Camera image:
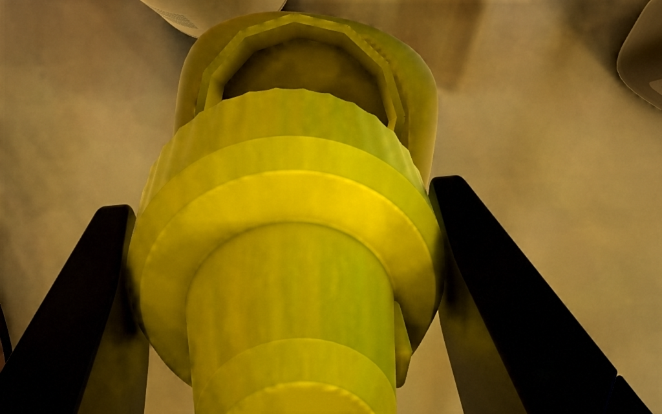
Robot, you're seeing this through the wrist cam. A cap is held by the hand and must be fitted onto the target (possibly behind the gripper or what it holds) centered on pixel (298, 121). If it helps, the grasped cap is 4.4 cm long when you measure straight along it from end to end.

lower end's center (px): (285, 221)
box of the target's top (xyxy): [194, 15, 402, 224]

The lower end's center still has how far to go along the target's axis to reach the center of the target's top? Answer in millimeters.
Hard to tell when looking along the axis: roughly 9 to 22 mm. A side view would settle it.
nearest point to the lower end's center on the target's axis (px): (294, 115)

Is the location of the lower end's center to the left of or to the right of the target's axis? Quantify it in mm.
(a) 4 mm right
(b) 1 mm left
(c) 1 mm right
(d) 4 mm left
b

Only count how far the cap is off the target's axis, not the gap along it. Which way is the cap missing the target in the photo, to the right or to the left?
It's missing it to the left.

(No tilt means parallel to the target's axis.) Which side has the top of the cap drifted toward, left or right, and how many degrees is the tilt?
Right, 4°

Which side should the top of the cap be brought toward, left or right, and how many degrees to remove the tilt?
Left, 4°

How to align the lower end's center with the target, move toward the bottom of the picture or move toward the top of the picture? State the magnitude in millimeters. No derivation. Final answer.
15 mm up

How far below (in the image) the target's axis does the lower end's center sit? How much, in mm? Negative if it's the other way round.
15

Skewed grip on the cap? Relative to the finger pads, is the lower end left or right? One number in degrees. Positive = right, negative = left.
0

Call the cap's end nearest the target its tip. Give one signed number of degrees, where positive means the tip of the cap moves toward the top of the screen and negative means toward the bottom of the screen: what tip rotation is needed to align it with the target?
-24
